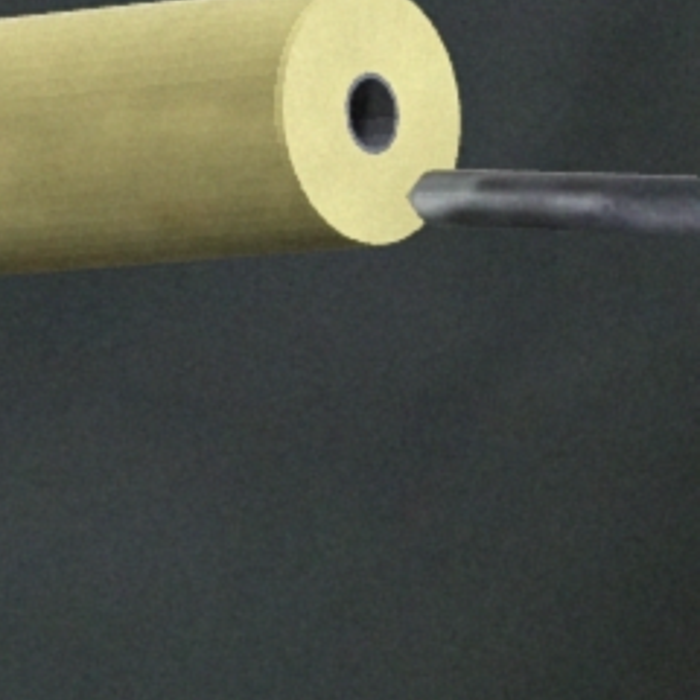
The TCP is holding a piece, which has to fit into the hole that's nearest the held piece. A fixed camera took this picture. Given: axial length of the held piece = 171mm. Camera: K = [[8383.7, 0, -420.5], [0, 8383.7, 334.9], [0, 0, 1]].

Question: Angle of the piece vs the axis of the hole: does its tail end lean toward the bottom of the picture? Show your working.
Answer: Leading end at (405, 197)
20 mm back along its center line: (605, 200)
If it were straight, that would be at (636, 178)
The difference has a component of 19.2 px toward the bottom of the picture
At about 15.51 px/mm, that's 19.2 / 15.51 = 1.2 mm
Its tail end leans asin(1.2 / 20) = 3° that way, so its leading end points toward the top of the picture
Answer: Yes
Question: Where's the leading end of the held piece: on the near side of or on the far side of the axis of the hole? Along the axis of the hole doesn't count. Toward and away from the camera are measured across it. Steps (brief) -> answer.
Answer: Leading end at (405, 197), hole at (372, 113)
Gap along the axis ≈ 5.1 mm
Pushed straight in, it lands at (349, 201)
Its miss has a component of 30.5 px to the near side
Scale that way ≈ 10.07 px/mm
Offset = 30.5 / 10.07 = 3.0 mm
Answer: Near side
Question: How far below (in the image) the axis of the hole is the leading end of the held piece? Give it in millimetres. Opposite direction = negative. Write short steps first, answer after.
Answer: Leading end at (405, 197), hole at (372, 113)
Gap along the axis ≈ 5.1 mm
Pushed straight in, it lands at (349, 201)
Its miss has a component of 86.1 px toward the bottom of the picture
Scale that way ≈ 14.94 px/mm
Offset = 86.1 / 14.94 = 5.8 mm
Answer: 5.8
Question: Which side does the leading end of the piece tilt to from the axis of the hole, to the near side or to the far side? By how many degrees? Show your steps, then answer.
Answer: Leading end at (405, 197)
20 mm back along its center line: (605, 200)
If it were straight, that would be at (636, 178)
The difference has a component of 30.0 px to the near side
At about 10.13 px/mm, that's 30.0 / 10.13 = 3.0 mm
Its tail end leans asin(3.0 / 20) = 9° that way, so its leading end points to the far side
Answer: Far side, 9°
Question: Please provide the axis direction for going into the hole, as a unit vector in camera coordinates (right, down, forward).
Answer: [-0.67, 0.05, 0.74]
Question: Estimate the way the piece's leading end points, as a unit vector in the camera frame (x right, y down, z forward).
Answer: [-0.56, -0.02, 0.83]
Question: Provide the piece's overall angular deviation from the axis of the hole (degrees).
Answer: 9°
